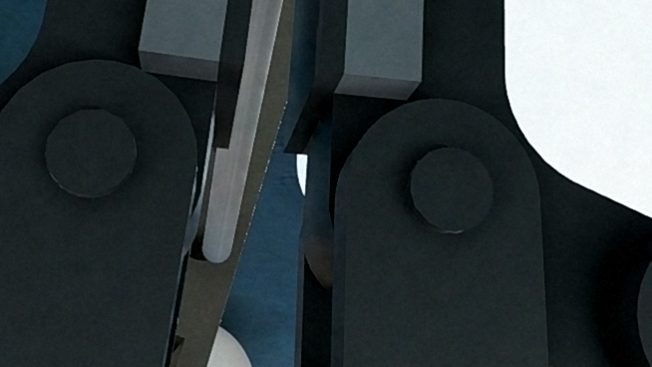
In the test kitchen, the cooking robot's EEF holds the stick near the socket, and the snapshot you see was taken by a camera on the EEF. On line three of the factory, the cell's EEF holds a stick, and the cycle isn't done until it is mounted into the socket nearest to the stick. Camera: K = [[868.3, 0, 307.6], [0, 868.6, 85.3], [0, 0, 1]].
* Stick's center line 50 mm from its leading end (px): x=237, y=133
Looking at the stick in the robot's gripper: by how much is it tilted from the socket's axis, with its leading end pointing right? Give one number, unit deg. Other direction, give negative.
13
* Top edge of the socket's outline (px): x=202, y=219
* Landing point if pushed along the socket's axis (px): x=205, y=265
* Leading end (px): x=216, y=250
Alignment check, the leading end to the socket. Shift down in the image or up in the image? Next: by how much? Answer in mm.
Up, 5.9 mm
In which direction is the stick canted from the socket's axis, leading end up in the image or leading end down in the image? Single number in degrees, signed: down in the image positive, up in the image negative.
-4
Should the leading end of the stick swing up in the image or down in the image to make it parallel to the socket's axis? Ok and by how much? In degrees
Down, 4°
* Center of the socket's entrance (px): x=200, y=239
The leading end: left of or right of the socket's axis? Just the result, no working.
Right
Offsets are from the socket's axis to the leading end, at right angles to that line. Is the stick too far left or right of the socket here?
right
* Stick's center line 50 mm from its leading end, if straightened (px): x=308, y=126
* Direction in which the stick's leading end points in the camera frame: [-0.15, 0.53, 0.83]
